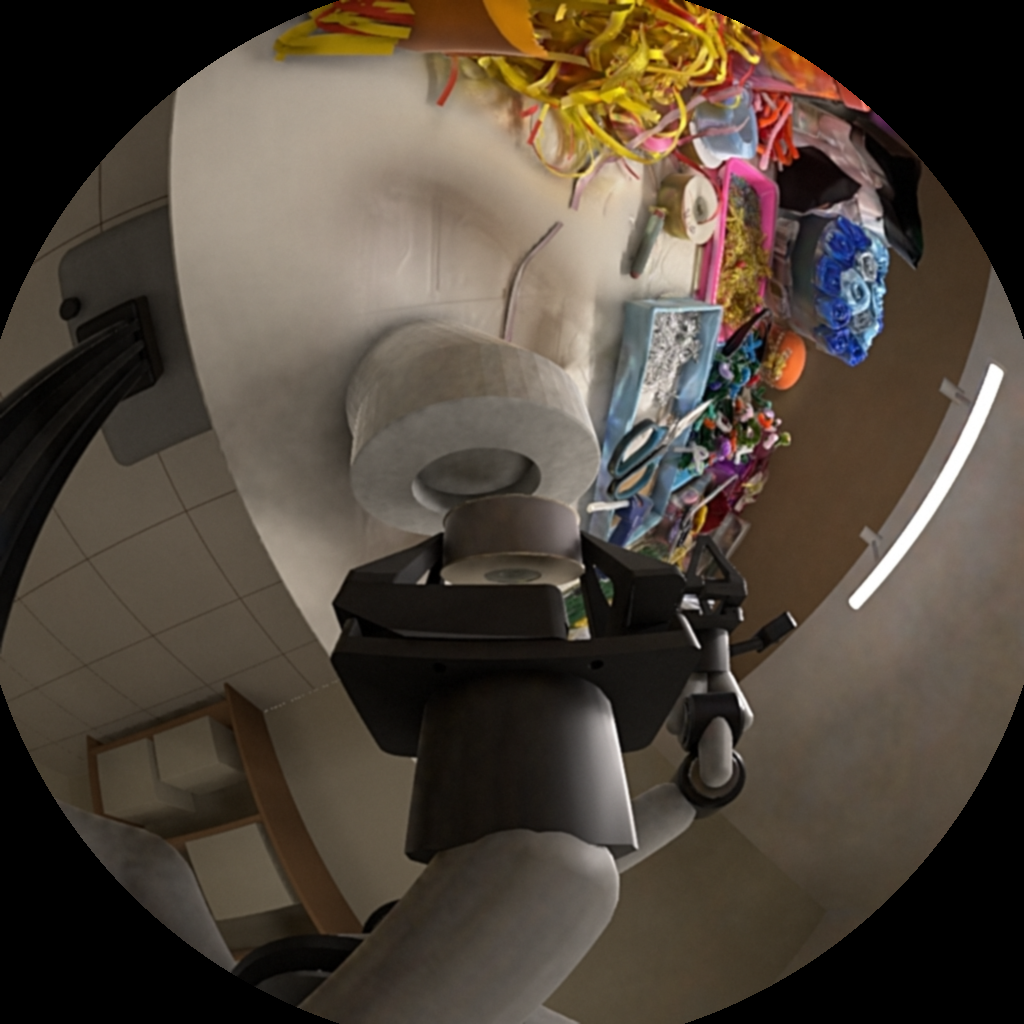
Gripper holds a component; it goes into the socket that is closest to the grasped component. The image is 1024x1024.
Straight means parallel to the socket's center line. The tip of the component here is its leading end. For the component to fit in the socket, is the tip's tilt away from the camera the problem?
No
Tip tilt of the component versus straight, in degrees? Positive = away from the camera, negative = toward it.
-2°
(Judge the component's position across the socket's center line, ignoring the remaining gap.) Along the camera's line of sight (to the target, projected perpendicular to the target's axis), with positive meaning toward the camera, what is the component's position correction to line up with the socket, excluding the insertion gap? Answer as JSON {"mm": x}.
{"mm": -3}
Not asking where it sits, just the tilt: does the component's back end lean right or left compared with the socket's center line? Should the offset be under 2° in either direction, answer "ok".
Left
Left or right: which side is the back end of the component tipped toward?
Left
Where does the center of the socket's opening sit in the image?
(477, 486)
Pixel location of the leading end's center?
(511, 525)
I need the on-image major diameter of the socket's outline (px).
130
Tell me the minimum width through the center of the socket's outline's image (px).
67
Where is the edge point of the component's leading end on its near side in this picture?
(509, 494)
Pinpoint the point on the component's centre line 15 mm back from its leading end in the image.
(512, 553)
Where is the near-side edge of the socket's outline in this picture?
(469, 448)
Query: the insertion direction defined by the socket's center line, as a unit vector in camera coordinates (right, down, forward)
[-0.14, -0.89, 0.44]
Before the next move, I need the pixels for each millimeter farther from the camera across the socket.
0.9
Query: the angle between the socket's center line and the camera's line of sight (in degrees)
59
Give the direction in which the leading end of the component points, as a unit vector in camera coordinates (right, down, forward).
[-0.02, -0.91, 0.41]
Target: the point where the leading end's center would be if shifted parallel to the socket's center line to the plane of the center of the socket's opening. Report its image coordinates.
(504, 480)
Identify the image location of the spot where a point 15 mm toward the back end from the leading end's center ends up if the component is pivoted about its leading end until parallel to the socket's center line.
(515, 552)
